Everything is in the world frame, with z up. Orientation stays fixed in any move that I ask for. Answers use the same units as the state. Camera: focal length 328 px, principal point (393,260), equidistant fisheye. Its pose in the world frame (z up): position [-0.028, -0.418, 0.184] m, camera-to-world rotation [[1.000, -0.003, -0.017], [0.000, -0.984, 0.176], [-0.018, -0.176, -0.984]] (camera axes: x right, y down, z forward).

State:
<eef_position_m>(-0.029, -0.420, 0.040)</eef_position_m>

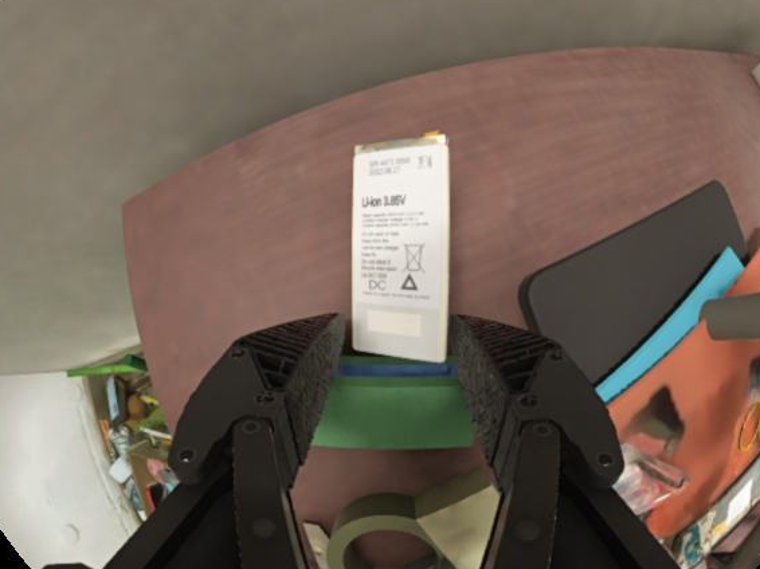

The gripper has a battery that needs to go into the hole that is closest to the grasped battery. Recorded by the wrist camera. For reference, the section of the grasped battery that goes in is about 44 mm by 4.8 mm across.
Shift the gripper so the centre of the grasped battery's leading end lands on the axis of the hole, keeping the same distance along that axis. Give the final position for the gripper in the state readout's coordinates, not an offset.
(-0.030, -0.420, 0.040)

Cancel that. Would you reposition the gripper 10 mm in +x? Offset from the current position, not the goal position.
(0.010, 0.000, 0.000)
